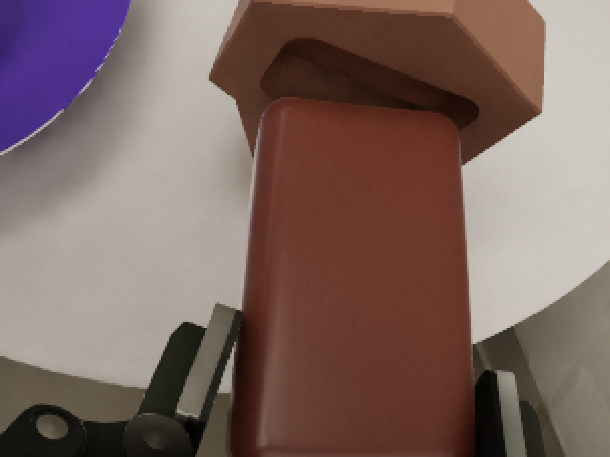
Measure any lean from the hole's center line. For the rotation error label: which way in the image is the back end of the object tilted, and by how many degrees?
Right, 10°

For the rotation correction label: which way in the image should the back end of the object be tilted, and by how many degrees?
Left, 10°

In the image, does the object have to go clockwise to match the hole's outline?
Yes.

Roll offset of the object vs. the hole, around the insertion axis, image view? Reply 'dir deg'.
ccw 12

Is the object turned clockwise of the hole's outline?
No.

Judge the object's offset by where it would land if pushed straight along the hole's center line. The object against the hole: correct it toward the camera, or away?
toward the camera

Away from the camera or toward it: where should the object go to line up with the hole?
Toward it

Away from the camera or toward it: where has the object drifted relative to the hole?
Away from it

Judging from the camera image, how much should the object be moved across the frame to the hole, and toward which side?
1.9 mm toward the right

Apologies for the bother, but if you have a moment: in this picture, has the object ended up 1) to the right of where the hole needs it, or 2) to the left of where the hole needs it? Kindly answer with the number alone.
2

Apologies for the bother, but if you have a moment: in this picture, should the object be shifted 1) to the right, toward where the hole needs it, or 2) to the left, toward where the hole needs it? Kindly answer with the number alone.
1
